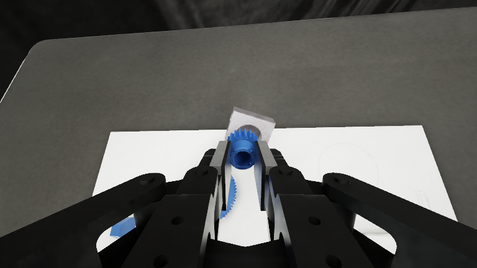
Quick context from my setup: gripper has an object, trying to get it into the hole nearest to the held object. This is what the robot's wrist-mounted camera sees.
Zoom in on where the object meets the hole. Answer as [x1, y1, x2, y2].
[210, 100, 310, 200]
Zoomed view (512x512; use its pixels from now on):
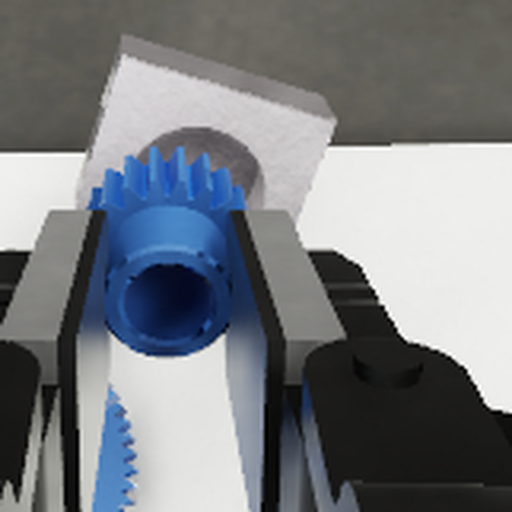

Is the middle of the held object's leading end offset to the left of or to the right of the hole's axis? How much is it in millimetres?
4 mm left

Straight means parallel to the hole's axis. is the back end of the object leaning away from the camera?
yes

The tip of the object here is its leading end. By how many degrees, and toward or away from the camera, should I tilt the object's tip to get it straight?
4 degrees, away from the camera.

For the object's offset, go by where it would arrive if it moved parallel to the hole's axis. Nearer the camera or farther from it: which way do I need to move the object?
Farther from it.

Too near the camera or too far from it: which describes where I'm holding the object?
Too near the camera.

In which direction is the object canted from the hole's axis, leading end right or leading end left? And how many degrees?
1 degree right

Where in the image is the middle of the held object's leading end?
(166,222)

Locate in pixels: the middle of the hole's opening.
(194,193)

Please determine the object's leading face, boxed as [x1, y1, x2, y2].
[83, 146, 249, 292]

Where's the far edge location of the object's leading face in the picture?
(173,292)

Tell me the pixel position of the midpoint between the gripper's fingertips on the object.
(167,310)

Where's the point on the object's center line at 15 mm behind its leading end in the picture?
(168,280)

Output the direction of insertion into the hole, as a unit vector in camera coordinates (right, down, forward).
[0.00, -0.36, 0.93]

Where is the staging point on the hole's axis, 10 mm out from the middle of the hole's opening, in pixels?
(197,218)

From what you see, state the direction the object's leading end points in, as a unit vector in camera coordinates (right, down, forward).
[0.01, -0.42, 0.91]

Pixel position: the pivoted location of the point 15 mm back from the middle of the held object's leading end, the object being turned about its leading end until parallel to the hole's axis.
(169,272)

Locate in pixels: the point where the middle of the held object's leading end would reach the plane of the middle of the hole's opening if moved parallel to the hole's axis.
(163,152)

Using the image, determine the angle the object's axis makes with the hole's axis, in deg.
4
